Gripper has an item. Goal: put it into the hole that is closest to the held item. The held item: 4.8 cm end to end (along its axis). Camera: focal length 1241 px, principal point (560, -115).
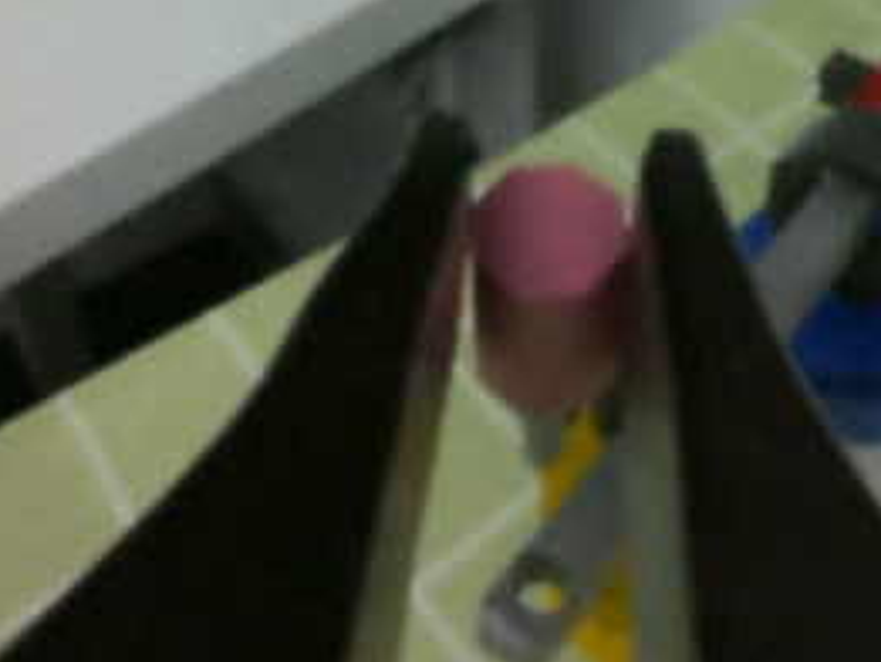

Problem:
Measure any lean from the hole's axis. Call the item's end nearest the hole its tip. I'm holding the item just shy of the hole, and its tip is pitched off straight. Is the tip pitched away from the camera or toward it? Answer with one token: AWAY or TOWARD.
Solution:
AWAY

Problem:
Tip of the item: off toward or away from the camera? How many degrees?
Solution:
Away, 7°

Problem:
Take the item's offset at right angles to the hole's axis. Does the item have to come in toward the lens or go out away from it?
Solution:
in

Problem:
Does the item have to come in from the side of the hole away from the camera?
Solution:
Yes

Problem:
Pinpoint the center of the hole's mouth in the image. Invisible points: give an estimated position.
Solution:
(542, 581)

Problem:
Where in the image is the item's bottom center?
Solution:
(542, 465)

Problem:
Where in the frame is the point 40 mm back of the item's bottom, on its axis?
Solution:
(547, 274)

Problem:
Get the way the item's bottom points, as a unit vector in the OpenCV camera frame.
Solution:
[-0.02, 0.77, 0.63]

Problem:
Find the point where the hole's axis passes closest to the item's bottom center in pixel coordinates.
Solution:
(543, 537)

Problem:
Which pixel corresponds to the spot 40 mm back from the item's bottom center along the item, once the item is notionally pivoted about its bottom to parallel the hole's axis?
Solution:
(547, 233)

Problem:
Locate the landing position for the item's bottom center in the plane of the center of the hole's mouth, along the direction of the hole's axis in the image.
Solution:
(541, 509)
